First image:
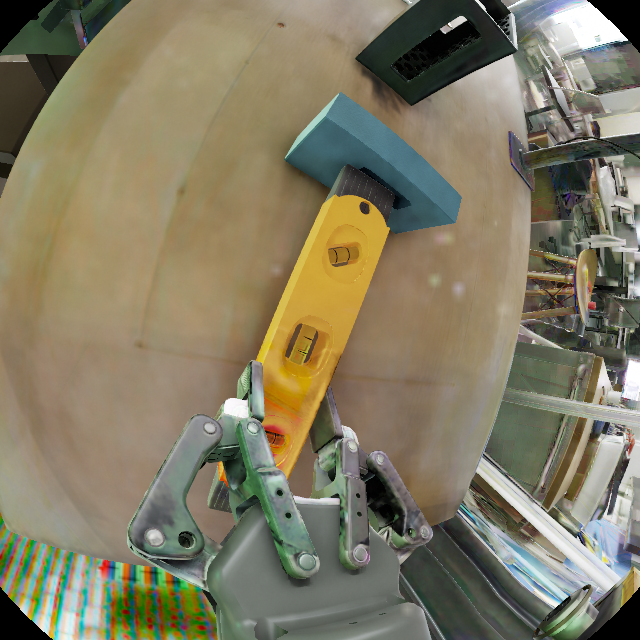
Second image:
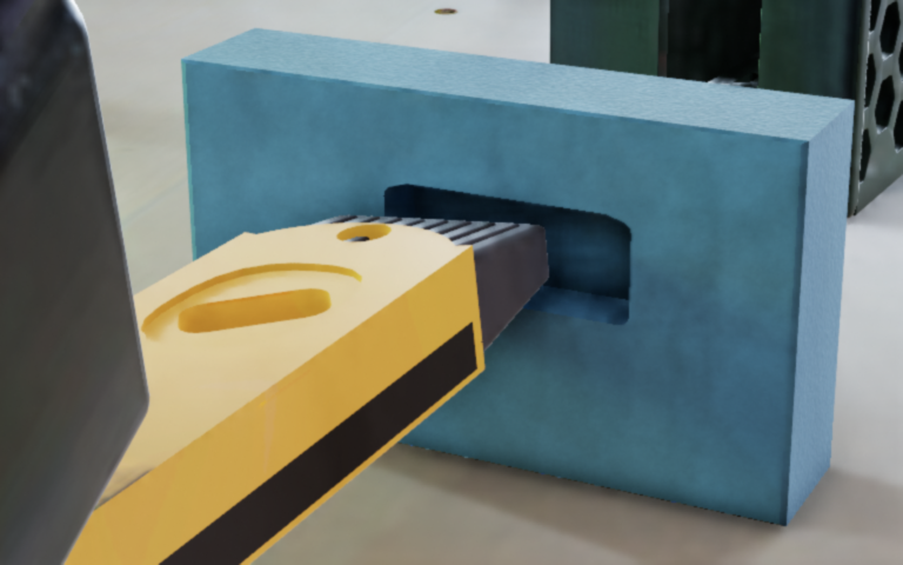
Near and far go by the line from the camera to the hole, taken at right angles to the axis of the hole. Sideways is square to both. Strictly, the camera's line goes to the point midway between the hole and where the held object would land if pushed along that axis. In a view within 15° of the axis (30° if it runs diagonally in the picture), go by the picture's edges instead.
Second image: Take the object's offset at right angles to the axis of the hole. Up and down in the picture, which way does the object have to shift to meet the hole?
Down
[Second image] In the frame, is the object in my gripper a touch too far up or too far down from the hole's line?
up
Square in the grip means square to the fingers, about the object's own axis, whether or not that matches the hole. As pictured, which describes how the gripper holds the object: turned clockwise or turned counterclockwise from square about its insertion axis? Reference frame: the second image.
It's held turned counterclockwise from square.
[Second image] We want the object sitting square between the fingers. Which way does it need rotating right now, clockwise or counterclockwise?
It needs rotating clockwise, by 5°.
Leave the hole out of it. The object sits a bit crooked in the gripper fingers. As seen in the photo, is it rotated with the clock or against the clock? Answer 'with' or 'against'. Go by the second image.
against
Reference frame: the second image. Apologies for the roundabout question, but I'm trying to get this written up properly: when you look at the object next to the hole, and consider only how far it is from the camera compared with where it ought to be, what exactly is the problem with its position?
It's too far from the camera
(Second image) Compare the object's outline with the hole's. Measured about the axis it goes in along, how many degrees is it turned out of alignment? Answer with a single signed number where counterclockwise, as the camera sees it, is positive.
+6 degrees
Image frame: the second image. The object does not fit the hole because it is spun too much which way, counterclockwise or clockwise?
counterclockwise
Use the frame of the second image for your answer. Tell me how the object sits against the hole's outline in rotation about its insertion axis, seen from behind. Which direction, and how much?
Counterclockwise, 6 degrees
